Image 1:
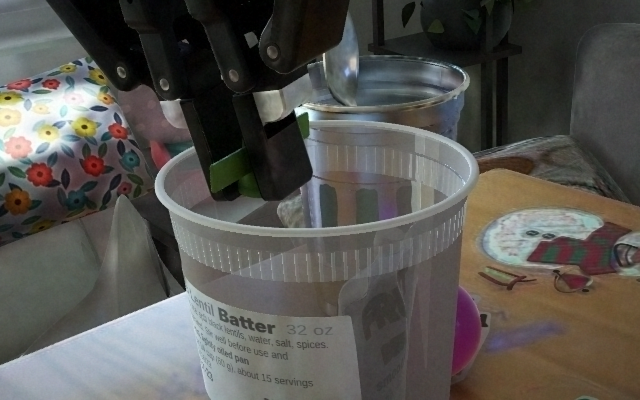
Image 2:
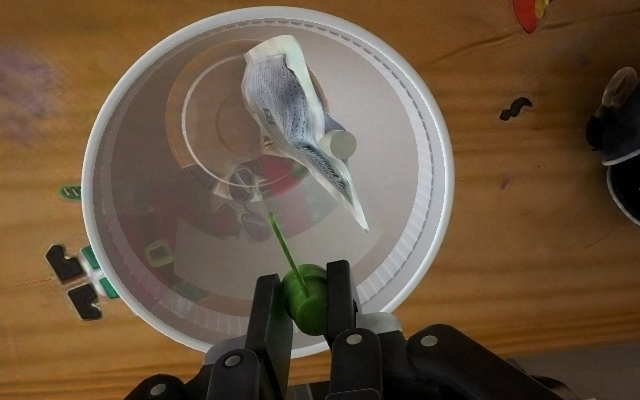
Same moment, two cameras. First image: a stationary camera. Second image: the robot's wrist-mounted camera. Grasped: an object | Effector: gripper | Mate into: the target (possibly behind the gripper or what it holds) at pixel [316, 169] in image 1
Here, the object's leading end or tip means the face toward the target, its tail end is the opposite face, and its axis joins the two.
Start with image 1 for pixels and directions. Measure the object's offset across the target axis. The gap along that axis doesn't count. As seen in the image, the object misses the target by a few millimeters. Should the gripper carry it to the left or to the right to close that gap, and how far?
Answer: To the right, 18.3 mm
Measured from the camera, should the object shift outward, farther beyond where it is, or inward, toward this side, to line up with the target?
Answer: Outward
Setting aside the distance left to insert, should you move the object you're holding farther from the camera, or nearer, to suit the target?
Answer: Farther
